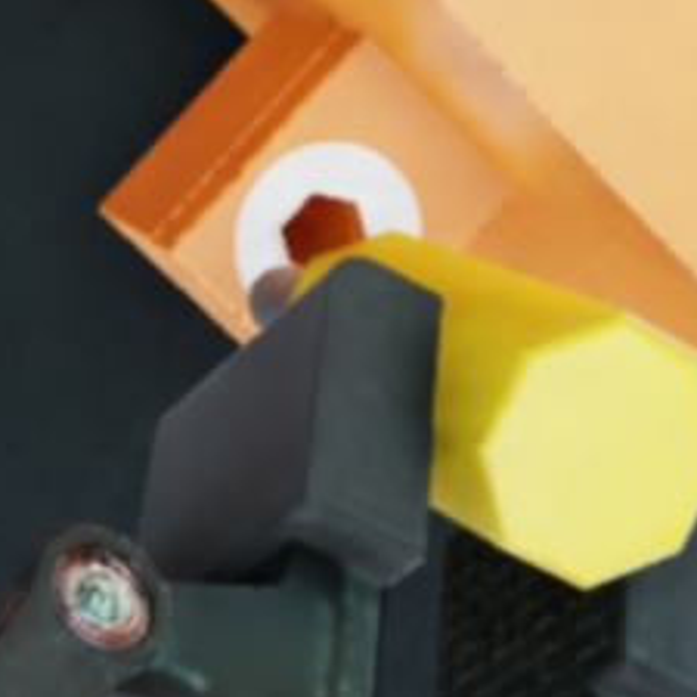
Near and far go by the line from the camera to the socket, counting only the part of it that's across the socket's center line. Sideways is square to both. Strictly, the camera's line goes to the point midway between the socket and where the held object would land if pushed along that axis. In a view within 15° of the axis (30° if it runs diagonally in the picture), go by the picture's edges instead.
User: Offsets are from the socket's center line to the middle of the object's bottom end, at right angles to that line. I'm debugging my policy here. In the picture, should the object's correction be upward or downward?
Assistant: Upward

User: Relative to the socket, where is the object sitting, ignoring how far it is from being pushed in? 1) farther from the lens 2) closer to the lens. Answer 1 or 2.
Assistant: 2

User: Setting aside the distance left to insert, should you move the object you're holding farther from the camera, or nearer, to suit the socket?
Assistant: Farther

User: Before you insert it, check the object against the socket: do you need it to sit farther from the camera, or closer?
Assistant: Farther

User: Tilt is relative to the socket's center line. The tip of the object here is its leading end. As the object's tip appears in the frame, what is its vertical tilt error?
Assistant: Tip tilted down

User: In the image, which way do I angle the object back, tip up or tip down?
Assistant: Tip up
